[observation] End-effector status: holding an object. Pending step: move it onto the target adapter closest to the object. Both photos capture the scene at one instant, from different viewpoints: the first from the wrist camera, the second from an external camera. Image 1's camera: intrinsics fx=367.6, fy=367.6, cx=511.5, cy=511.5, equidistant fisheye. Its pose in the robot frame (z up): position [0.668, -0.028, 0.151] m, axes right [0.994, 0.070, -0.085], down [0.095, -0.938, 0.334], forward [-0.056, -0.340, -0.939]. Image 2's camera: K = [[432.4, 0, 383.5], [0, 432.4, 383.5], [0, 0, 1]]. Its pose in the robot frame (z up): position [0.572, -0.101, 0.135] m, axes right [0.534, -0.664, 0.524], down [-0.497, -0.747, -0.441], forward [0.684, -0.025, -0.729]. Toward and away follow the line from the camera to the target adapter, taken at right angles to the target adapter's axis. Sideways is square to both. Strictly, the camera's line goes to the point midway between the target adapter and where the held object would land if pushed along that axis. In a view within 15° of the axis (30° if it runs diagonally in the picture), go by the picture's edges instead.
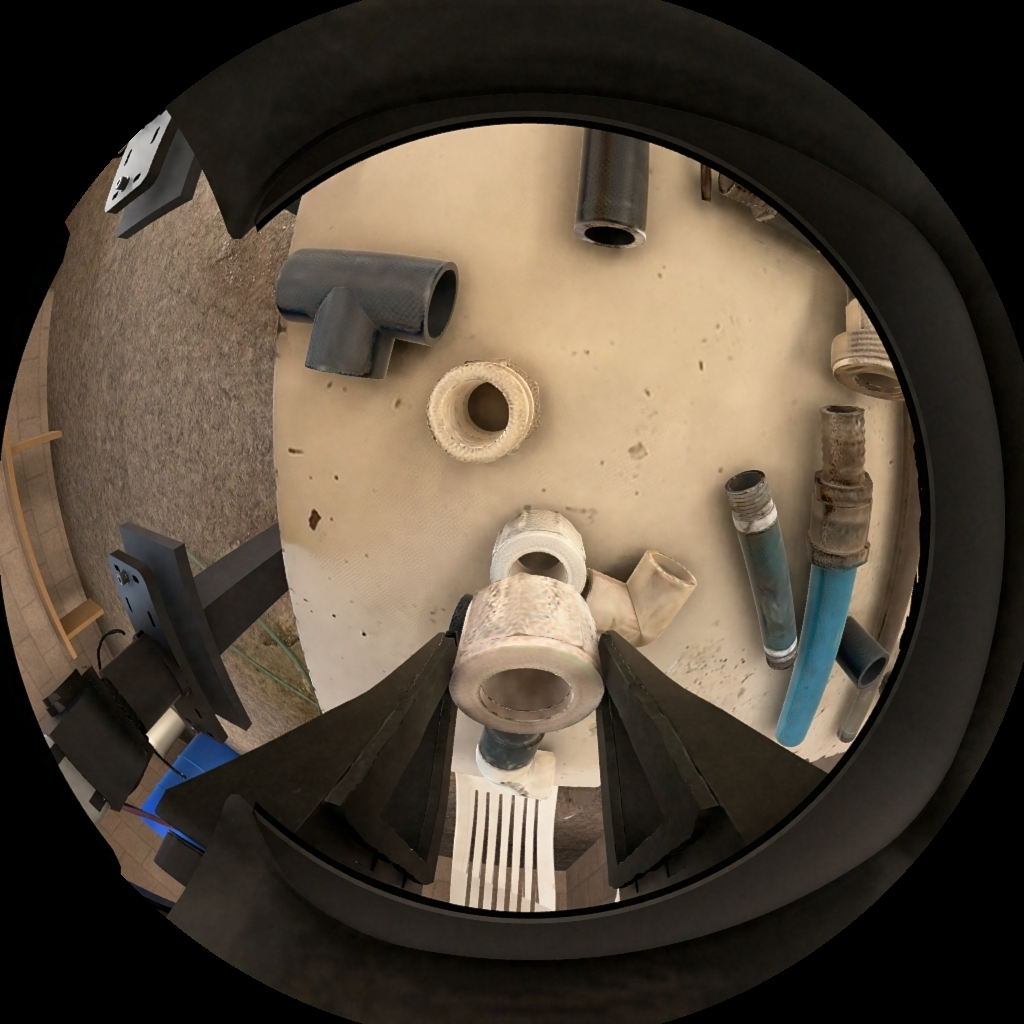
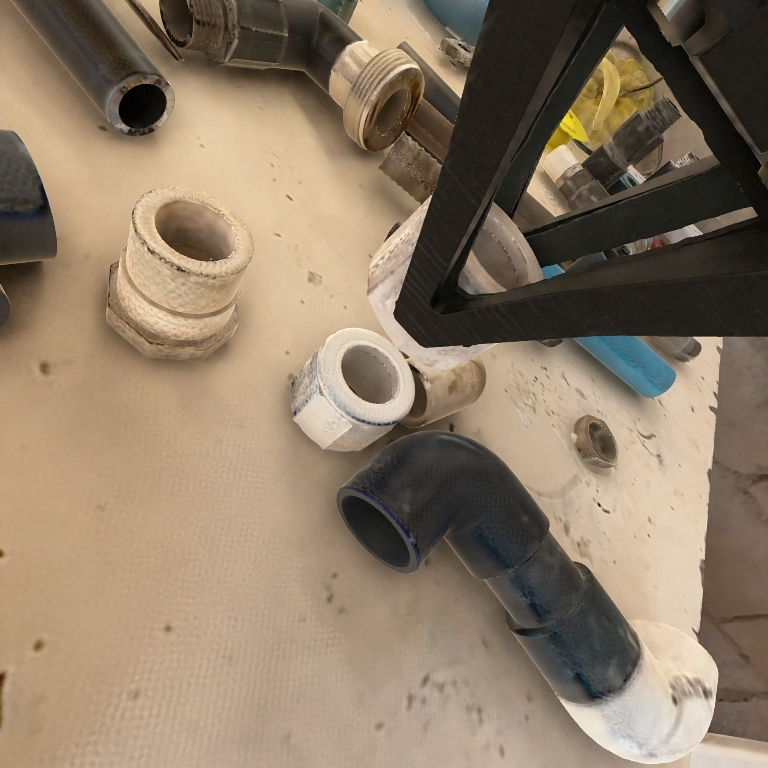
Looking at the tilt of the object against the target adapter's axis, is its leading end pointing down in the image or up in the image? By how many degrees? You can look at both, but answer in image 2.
up, 6°
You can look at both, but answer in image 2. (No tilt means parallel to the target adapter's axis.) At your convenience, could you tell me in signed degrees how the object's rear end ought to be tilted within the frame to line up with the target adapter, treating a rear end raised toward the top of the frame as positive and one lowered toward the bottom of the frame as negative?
+6°
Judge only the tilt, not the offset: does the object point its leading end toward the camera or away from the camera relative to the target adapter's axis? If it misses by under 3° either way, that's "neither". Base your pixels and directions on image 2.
neither
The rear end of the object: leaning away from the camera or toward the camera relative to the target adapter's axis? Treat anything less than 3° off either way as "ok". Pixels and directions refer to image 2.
ok
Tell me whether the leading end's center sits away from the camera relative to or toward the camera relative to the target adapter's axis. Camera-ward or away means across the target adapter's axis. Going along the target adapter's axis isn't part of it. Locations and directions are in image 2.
toward
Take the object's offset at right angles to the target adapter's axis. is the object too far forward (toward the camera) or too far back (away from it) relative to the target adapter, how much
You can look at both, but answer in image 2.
too far forward, 2.2 mm
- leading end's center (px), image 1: (528, 625)
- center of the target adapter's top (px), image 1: (537, 577)
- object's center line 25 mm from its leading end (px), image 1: (526, 691)
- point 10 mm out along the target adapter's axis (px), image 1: (537, 591)
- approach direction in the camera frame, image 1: [0.08, -0.33, 0.94]
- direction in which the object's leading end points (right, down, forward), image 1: [0.06, -0.43, 0.90]
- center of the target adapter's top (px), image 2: (370, 373)
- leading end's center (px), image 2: (422, 308)
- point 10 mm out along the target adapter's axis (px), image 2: (386, 359)
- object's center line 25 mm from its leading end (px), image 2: (492, 255)
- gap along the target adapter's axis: 35.7 mm
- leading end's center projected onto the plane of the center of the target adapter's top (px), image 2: (359, 368)
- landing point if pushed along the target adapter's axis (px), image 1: (532, 569)
